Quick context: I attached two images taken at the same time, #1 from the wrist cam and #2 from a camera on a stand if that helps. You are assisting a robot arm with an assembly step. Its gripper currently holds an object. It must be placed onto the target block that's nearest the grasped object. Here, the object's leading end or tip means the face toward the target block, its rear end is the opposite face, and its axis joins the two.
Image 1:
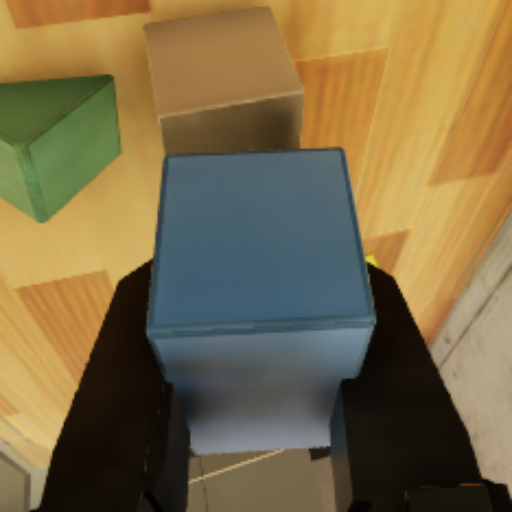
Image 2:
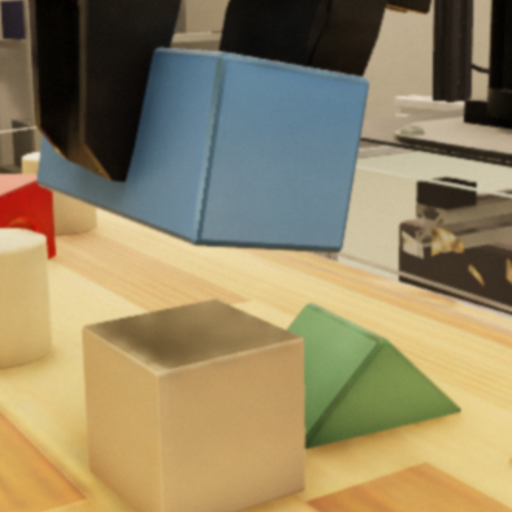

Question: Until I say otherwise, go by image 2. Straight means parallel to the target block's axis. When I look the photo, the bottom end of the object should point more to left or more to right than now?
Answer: right
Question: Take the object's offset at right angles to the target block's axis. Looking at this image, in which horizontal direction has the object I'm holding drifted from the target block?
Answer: To the left.
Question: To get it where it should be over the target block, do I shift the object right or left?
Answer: right
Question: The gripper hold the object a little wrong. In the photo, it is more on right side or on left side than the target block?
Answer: Left side
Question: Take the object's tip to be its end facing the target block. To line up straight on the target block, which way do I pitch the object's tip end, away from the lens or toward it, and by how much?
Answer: Away from the lens, 5.0°
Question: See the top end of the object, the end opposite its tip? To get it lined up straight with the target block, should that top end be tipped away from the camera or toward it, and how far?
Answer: Toward the camera, 5.0 degrees.
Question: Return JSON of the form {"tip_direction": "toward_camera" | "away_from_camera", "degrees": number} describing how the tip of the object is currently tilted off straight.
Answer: {"tip_direction": "toward_camera", "degrees": 5.0}
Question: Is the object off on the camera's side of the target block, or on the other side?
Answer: the other side
